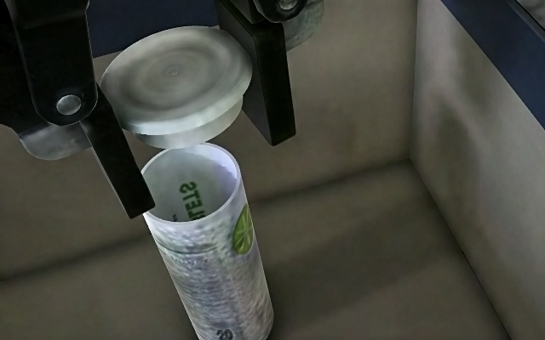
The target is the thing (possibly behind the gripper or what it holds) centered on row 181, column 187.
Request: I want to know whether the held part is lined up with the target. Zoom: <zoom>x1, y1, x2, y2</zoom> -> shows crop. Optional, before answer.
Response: <zoom>70, 10, 360, 300</zoom>
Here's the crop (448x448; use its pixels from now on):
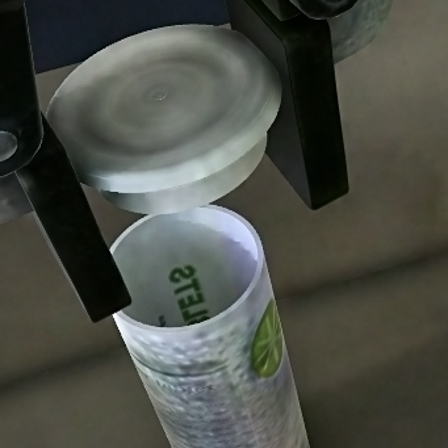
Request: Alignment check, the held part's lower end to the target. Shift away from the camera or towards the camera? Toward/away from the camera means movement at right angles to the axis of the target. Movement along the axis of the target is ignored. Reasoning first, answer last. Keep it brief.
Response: Lower end at (178,149), target at (181,264)
Gap along the axis ≈ 34.5 mm
Pushed straight in, it lands at (220,287)
Its miss has a component of 33.7 px towards the camera
Scale that way ≈ 4.27 px/mm
Offset = 33.7 / 4.27 = 7.9 mm
=> Away
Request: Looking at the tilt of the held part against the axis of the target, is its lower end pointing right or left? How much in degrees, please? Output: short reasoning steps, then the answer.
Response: Lower end at (178,149)
10 mm back along its center line: (161,99)
If it were straight, that would be at (164,101)
The difference has a component of 2.1 px left
At about 6.91 px/mm, that's 2.1 / 6.91 = 0.3 mm
Its back end leans asin(0.3 / 10) = 2° that way, so its lower end points right
=> Right, 2°
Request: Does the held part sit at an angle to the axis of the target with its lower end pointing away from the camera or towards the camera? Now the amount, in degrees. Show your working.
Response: If it were straight, the held part would be seen about 47° from end-on
It's seen about 51° from end-on
Its back end leans 51 - 47 = 4° away from the camera, so its lower end points towards the camera
=> Towards, 4°
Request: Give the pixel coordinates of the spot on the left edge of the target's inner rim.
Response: (106,288)
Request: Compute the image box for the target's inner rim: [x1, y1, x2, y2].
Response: [106, 207, 257, 327]
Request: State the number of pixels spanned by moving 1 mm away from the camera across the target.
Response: 4.2
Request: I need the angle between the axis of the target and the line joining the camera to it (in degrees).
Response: 41°
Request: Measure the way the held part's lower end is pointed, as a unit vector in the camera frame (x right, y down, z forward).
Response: [0.17, 0.68, 0.72]
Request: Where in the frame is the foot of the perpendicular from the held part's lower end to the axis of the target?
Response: (135,127)
